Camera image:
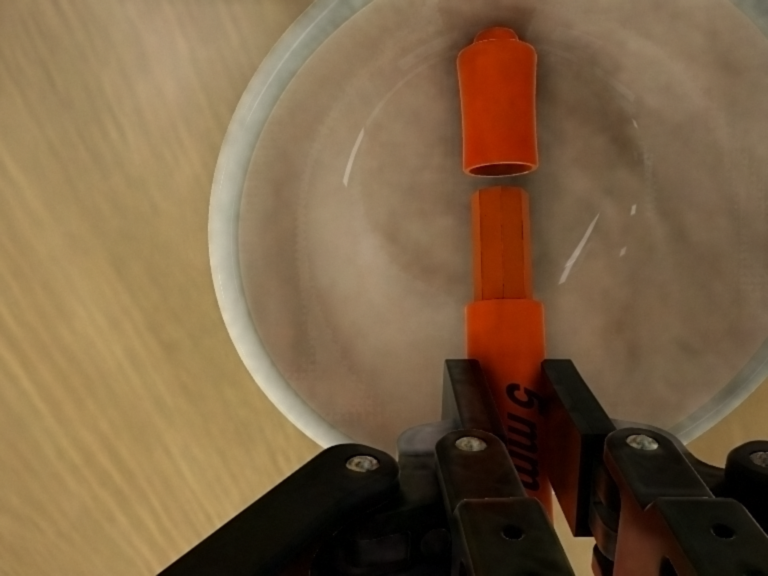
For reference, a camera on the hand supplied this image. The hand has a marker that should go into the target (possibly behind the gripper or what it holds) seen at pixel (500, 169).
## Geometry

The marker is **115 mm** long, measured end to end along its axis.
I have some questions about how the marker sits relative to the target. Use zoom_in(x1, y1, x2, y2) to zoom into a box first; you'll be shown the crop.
zoom_in(330, 100, 570, 340)
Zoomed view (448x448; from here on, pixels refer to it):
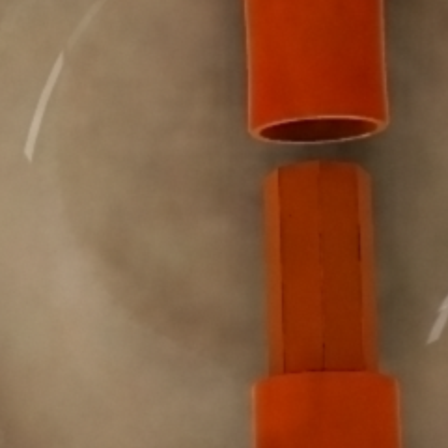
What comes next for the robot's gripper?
Swing the marker's back end 10.0° away from the camera, pivoting on its leading end. Move the marker 2.3 mm towards the camera. Then push it straight in.
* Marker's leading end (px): (316, 177)
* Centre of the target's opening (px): (318, 130)
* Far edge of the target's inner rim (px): (318, 141)
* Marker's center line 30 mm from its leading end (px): (324, 408)
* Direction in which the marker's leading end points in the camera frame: [0.00, -0.98, 0.22]
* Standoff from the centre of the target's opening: 5.7 mm
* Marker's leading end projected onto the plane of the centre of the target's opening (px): (315, 133)
